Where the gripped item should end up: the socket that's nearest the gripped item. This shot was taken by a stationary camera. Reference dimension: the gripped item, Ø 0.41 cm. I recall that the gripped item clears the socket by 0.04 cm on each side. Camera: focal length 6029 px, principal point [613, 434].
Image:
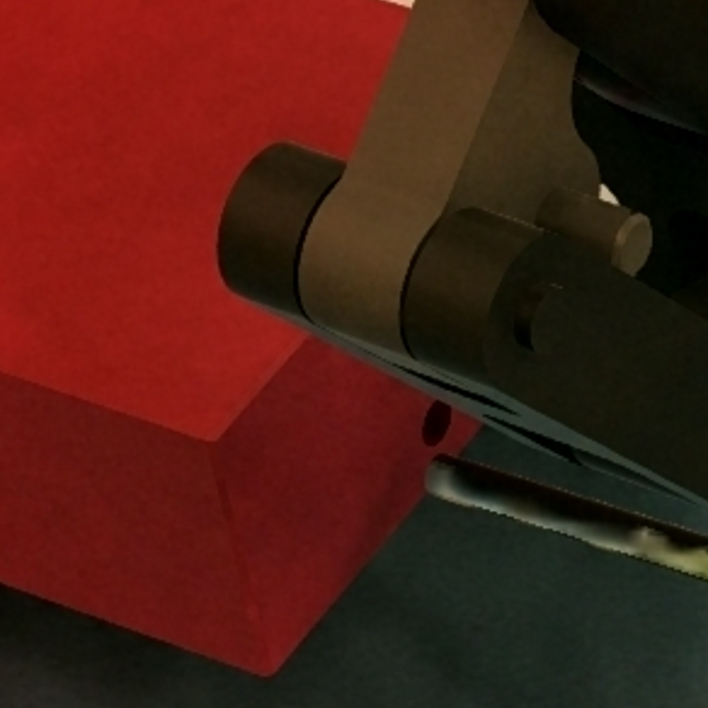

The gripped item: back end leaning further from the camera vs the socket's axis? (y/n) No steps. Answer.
No

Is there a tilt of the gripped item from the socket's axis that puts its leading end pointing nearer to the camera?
No

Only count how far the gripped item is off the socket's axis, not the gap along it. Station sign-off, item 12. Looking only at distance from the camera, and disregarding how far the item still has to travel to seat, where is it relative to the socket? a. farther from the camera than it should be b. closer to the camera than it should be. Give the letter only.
b

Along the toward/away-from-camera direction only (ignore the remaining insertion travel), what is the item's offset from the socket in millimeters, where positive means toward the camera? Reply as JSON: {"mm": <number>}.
{"mm": 3.4}

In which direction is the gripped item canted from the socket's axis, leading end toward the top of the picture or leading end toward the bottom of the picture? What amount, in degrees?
Down, 1°
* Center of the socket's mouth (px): [437, 422]
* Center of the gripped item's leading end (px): [438, 474]
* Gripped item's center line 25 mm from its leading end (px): [658, 543]
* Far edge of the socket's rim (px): [449, 426]
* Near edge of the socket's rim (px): [424, 418]
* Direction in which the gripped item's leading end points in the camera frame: [-0.80, -0.25, 0.54]
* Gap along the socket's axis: 3.8 mm
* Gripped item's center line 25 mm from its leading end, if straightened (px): [669, 550]
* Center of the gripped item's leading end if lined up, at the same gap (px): [471, 433]
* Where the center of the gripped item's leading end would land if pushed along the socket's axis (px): [404, 462]
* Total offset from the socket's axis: 5.7 mm
